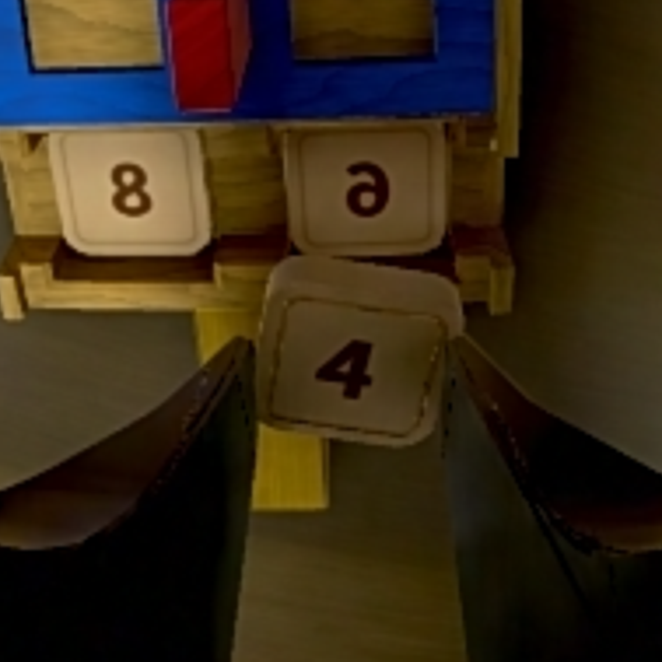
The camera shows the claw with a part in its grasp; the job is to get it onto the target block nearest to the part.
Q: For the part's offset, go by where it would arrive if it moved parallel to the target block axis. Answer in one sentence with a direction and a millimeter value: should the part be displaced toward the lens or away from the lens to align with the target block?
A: It should be displaced 8.4 mm toward the lens.

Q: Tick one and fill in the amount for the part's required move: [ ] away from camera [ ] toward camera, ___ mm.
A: Toward camera, 8.4 mm

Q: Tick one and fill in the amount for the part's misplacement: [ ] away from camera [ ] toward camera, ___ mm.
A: Away from camera, 8.4 mm

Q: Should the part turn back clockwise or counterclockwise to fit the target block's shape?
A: counterclockwise

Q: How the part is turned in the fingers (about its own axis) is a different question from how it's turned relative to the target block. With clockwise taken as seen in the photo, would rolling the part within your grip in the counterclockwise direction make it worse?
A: No

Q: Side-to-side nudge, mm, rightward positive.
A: 2.6 mm

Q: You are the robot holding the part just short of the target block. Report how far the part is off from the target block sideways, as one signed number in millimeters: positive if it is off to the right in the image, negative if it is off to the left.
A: -2.6 mm

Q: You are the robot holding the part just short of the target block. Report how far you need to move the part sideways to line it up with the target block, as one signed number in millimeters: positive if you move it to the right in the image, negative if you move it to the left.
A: +2.6 mm
